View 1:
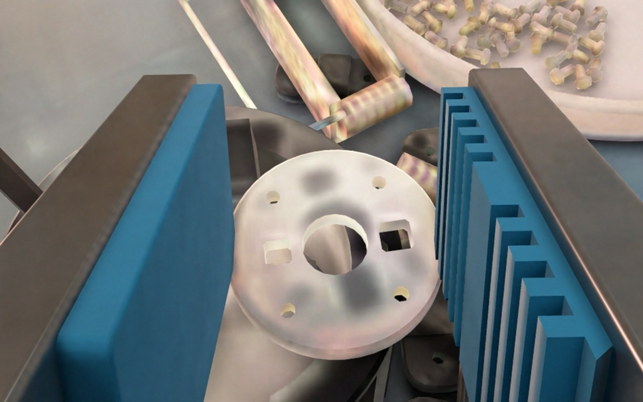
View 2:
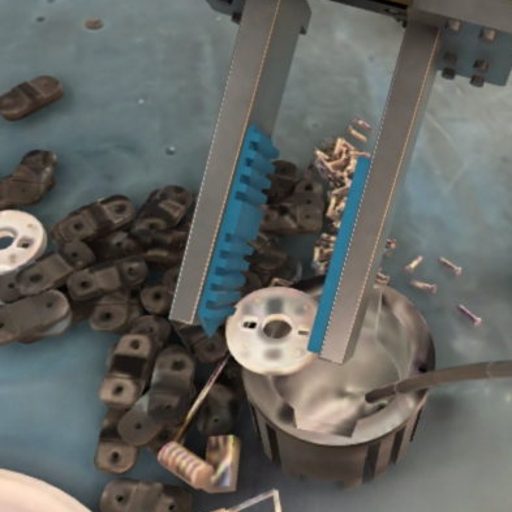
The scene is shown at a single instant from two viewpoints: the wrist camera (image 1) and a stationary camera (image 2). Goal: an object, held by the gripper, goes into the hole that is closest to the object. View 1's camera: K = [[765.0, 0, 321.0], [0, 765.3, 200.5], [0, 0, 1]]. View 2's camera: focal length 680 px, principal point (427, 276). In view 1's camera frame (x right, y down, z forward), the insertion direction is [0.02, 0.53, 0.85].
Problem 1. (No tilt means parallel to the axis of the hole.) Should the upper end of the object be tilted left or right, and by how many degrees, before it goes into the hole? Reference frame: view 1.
Right, 1.6 degrees

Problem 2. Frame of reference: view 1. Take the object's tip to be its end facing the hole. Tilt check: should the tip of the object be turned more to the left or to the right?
left

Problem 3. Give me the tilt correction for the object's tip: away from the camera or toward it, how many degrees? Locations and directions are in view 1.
Toward the camera, 5.0°

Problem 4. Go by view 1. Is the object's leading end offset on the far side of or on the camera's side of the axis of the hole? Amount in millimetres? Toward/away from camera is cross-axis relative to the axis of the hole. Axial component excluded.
3 mm to the camera's side

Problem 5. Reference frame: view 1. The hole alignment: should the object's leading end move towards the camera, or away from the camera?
away

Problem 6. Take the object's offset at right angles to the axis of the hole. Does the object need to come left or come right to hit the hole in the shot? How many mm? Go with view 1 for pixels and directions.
Left, 17 mm

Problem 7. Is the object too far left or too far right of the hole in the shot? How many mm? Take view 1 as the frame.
Right, 17 mm
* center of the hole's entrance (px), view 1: (196, 264)
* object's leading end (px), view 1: (335, 253)
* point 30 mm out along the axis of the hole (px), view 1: (144, 111)
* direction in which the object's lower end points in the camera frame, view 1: [0.03, 0.45, 0.89]
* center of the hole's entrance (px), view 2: (340, 353)
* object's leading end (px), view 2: (277, 331)
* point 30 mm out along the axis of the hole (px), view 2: (342, 294)
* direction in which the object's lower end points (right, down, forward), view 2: [-0.16, 0.60, 0.78]
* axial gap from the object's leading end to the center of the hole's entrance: 3 mm
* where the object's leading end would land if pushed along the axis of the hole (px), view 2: (278, 336)
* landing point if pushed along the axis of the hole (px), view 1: (335, 263)

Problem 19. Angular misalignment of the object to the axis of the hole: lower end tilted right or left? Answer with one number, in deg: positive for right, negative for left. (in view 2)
-2.4

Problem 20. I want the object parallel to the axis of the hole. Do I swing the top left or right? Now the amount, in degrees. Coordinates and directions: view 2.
2.4° left

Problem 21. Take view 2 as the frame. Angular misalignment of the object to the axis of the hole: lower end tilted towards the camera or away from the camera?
towards

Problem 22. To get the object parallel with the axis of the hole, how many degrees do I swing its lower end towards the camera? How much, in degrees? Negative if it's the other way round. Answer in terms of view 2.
-4.7
